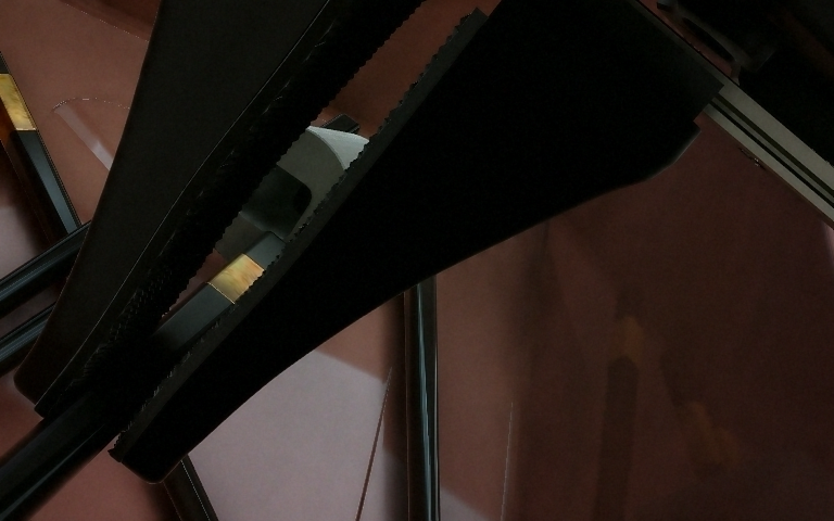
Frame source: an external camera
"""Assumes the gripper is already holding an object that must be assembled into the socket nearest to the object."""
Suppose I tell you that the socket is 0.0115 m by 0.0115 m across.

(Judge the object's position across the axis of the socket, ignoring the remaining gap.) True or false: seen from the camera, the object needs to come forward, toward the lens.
True
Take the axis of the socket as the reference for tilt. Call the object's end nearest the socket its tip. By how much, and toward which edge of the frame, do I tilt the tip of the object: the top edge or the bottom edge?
10.3° toward the bottom edge
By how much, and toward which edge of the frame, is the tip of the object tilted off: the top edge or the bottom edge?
10.3° toward the top edge
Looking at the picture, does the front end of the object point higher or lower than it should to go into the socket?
higher
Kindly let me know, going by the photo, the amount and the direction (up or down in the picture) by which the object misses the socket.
Down, 9.3 mm
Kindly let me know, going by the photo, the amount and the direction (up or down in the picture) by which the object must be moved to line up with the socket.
Up, 9.3 mm
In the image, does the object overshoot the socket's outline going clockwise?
Yes.
